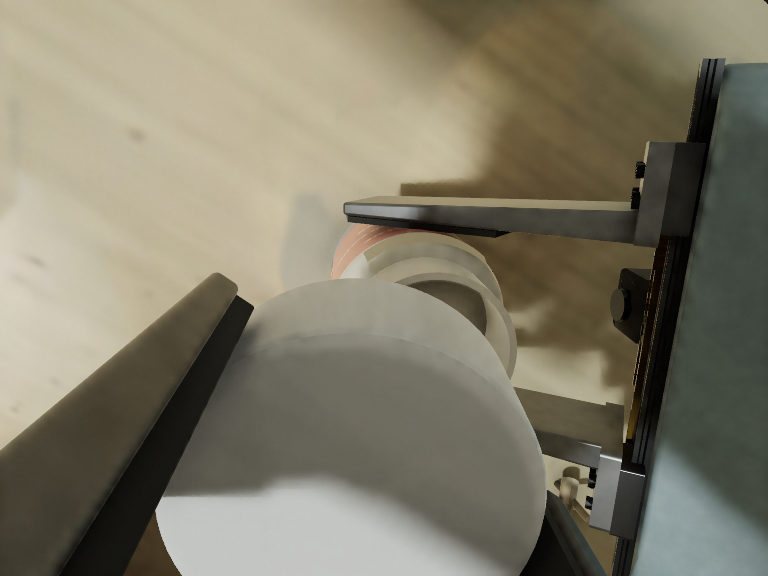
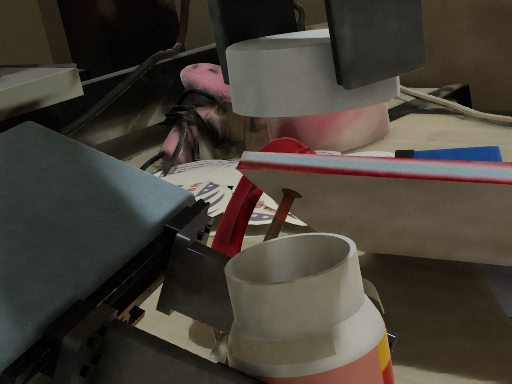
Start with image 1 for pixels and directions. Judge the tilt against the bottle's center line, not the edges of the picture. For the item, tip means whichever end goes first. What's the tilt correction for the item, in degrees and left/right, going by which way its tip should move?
5° left
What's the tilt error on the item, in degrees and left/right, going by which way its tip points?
5° right
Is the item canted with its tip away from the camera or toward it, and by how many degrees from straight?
Tip toward the camera, 2°
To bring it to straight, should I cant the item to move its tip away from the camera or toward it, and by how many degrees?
Tip away from the camera, 2°
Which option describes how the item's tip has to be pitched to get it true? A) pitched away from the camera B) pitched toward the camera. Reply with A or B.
A
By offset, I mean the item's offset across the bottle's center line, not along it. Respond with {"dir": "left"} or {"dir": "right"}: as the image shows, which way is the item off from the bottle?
{"dir": "left"}
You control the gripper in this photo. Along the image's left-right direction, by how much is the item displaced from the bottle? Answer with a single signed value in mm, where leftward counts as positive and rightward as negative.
+19.2 mm
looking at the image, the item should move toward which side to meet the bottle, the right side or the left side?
the right side
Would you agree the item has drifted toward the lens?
Yes
